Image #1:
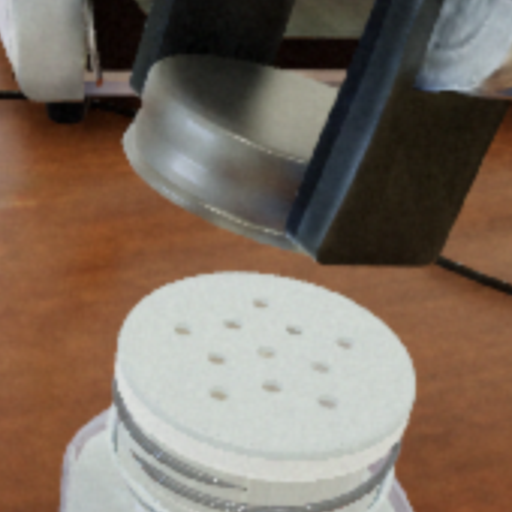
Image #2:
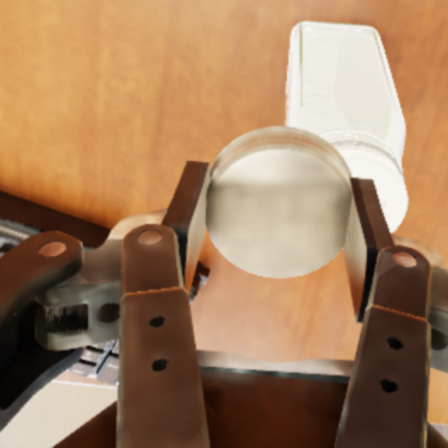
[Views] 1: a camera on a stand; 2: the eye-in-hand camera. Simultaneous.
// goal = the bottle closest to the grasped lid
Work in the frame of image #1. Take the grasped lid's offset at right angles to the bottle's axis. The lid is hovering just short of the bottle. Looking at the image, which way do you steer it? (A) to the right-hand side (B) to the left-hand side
A

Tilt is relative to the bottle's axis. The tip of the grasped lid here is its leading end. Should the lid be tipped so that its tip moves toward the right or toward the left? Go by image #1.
Its tip should move toward the right.

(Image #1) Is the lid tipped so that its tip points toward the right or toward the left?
Its tip points toward the left.

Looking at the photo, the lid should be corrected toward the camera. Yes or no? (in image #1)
Yes

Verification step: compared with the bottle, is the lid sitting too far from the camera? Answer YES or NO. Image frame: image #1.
YES

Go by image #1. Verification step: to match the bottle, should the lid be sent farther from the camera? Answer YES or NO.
NO

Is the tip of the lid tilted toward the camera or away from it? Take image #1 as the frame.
toward
